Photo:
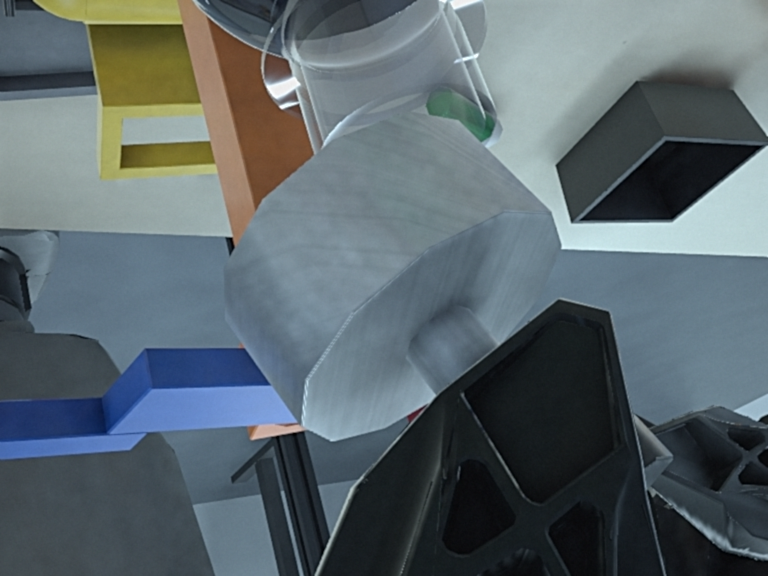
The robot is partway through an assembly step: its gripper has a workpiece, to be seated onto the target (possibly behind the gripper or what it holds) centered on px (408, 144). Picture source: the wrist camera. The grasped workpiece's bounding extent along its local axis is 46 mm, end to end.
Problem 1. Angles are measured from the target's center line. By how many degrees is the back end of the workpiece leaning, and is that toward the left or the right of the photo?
20.5°, toward the right.

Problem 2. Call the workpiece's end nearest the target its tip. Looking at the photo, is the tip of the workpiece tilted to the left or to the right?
To the left.

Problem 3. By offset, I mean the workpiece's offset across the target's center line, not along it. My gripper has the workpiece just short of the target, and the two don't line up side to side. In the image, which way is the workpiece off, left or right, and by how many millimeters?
Left, 10.5 mm

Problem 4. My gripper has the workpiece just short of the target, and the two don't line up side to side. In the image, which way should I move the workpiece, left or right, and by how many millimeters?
Right, 10.5 mm

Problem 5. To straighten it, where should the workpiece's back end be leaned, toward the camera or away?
It should be leaned away from the camera.

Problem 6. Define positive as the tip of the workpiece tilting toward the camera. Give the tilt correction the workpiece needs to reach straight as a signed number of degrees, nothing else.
3.9

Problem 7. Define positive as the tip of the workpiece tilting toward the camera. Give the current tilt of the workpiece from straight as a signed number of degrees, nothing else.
-3.9
